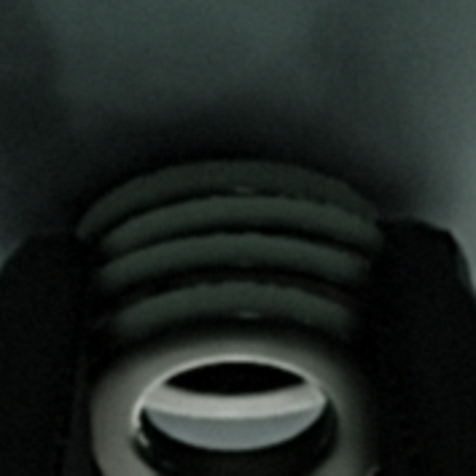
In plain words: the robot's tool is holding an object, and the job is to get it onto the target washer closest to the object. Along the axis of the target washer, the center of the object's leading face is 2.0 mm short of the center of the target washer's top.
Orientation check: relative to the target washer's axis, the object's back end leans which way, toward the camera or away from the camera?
toward
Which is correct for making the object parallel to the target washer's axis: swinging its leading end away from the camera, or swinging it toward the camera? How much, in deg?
toward, 9.5 degrees
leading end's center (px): (233, 390)
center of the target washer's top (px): (233, 350)
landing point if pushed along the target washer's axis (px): (232, 353)
